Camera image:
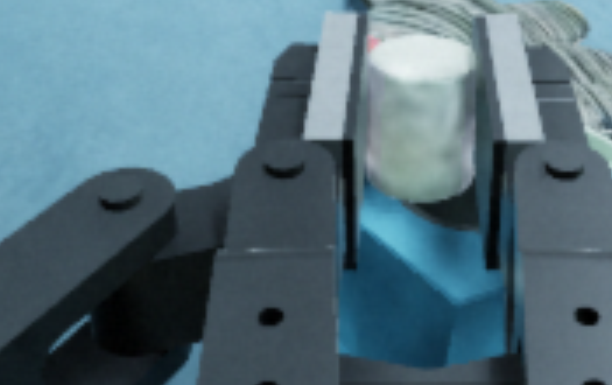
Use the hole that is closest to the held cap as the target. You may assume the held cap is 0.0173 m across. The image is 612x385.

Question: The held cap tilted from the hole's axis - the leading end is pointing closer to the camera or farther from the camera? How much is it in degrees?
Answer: Farther, 6°
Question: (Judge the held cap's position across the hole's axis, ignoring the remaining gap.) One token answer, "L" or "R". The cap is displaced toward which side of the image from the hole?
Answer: L
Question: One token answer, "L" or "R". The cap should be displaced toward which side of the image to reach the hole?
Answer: R
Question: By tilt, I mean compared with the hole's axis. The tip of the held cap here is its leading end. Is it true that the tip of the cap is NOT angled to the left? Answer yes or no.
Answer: yes
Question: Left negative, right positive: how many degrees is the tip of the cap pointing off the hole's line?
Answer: 8°
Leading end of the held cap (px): (420, 176)
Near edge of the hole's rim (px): (459, 224)
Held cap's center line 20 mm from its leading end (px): (423, 63)
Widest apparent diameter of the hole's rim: 111 px
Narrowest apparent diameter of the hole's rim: 48 px
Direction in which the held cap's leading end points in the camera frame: [-0.04, 0.93, 0.36]
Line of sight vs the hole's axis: 65°
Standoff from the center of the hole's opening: 3 mm
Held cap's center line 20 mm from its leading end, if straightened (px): (441, 61)
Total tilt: 10°
